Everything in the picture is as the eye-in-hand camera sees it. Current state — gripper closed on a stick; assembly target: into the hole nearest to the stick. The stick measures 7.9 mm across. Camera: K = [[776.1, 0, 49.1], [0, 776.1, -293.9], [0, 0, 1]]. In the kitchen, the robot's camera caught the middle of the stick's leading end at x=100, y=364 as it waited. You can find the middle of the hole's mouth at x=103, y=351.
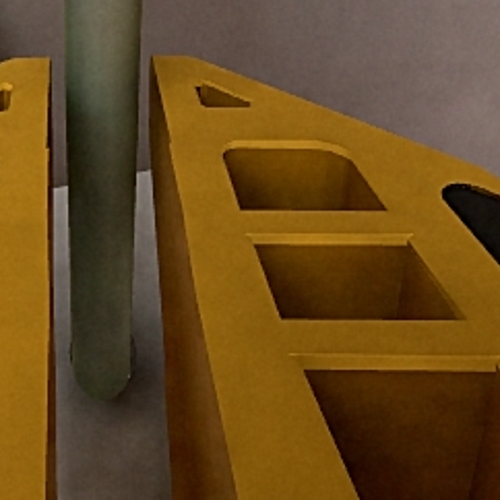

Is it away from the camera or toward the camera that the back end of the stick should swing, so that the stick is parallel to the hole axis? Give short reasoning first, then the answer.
Leading end at x=100, y=364
50 mm back along its center line: x=102, y=116
If it were straight, that would be at x=95, y=79
The difference has a component of 34.7 px toward the camera
At about 7.11 px/mm, that's 34.7 / 7.11 = 4.9 mm
Its back end leans asin(4.9 / 50) = 6° that way, so its leading end points away from the camera
Answer: away

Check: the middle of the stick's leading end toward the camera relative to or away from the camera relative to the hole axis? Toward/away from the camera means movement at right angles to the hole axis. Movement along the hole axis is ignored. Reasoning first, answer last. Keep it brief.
Leading end at x=100, y=364, hole at x=103, y=351
Gap along the axis ≈ 3.4 mm
Pushed straight in, it lands at x=101, y=380
Its miss has a component of 29.5 px toward the camera
Scale that way ≈ 8.01 px/mm
Offset = 29.5 / 8.01 = 3.7 mm
Answer: toward

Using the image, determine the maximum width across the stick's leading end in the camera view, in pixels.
69 px

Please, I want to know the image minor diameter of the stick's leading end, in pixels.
57 px

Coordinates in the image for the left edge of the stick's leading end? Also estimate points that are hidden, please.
x=71, y=363

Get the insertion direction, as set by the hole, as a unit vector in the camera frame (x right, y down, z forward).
[0.03, 0.94, 0.33]

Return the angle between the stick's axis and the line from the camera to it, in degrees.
25°
